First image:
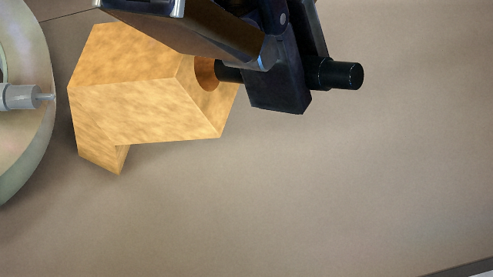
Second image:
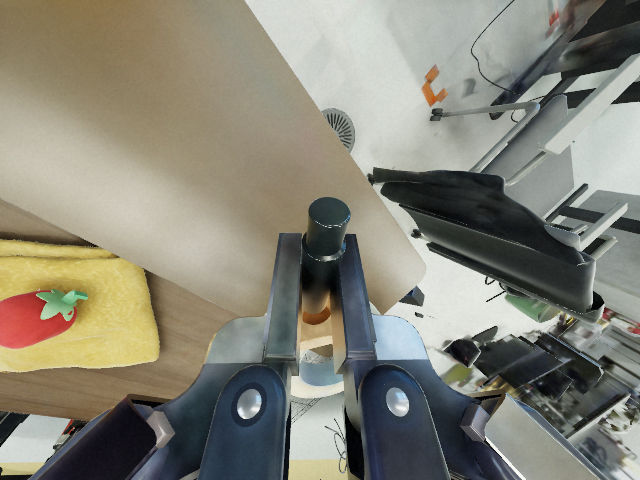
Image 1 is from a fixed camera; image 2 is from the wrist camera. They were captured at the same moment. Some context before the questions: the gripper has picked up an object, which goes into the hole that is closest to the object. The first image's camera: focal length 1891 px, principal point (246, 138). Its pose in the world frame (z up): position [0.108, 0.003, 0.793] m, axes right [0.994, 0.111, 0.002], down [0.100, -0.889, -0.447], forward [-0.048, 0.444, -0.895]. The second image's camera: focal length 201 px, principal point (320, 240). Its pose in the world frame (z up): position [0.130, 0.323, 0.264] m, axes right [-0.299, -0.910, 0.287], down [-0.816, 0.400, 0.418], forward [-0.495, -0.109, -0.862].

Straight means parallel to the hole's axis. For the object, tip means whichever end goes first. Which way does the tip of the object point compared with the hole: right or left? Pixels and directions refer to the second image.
Left
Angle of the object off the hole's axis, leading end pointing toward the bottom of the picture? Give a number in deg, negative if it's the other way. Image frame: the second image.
5
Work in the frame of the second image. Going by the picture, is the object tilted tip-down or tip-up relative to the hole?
tip-down
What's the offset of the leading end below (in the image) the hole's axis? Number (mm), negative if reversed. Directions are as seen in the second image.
0.0
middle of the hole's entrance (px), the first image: (207, 67)
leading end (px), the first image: (223, 65)
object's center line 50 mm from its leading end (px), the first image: (341, 75)
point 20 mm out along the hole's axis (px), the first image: (254, 62)
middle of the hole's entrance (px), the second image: (314, 304)
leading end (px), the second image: (313, 300)
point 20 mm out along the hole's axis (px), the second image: (311, 291)
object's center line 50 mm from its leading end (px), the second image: (326, 228)
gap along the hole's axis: 6.5 mm
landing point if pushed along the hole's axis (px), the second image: (314, 304)
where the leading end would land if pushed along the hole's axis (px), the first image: (207, 67)
